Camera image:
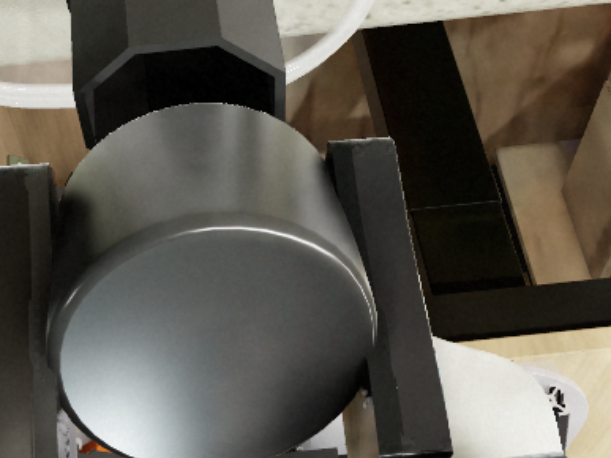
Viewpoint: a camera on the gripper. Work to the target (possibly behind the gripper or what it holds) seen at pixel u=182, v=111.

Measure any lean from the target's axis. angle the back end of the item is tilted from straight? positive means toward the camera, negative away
+24.6°

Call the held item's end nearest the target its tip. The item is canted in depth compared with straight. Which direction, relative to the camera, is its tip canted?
Away from the camera

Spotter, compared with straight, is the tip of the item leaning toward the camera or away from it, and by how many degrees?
Away from the camera, 24.6°
